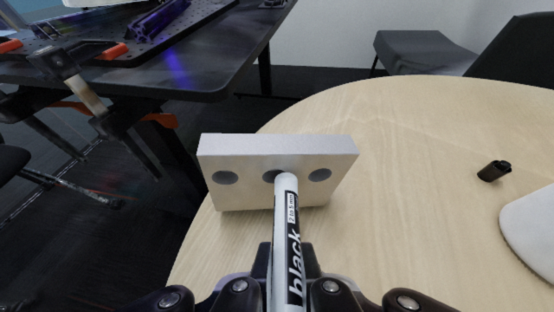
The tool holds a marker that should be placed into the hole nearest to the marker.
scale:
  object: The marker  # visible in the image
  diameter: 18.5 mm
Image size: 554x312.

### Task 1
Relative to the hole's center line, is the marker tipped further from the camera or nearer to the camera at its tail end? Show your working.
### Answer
If it were straight, the marker would be seen about 58° from end-on
It's seen about 47° from end-on
Its tail end leans 58 - 47 = 11° nearer to the camera, so its leading end points further from the camera
Final answer: Nearer

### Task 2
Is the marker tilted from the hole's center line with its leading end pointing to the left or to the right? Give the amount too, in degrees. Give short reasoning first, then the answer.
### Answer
Leading end at (286, 180)
50 mm back along its center line: (286, 241)
If it were straight, that would be at (296, 246)
The difference has a component of 9.9 px to the left
At about 1.61 px/mm, that's 9.9 / 1.61 = 6.1 mm
Its tail end leans asin(6.1 / 50) = 7° that way, so its leading end points to the right
Final answer: Right, 7°

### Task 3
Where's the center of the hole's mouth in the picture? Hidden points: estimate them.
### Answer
(274, 176)

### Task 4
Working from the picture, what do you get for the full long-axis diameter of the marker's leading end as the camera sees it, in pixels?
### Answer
23 px

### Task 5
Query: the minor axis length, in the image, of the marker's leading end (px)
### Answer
16 px

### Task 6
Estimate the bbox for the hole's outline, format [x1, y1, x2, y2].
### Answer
[262, 169, 286, 183]

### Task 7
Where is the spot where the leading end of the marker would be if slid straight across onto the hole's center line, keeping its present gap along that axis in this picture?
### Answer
(275, 181)

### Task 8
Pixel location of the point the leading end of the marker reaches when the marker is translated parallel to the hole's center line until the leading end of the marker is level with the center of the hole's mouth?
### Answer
(285, 175)
